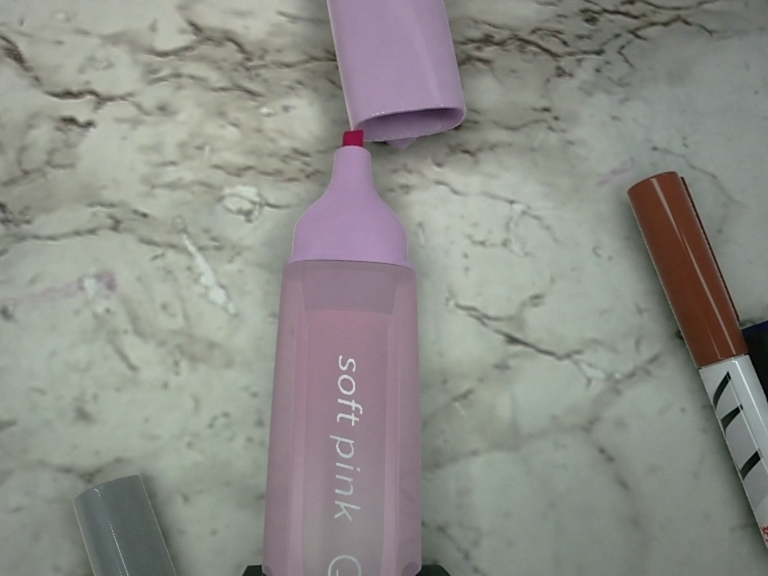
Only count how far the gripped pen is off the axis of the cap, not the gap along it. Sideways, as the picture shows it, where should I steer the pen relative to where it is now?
Further right
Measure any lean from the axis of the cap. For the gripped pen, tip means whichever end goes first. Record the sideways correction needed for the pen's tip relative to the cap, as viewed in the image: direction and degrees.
Left, 10°
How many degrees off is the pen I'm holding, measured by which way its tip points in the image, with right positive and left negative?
10°
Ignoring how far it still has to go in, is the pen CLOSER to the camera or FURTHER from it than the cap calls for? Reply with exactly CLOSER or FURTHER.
CLOSER
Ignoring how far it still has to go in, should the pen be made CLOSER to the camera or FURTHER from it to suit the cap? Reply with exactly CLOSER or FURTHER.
FURTHER
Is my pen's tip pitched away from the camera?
Yes.
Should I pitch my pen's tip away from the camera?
No.
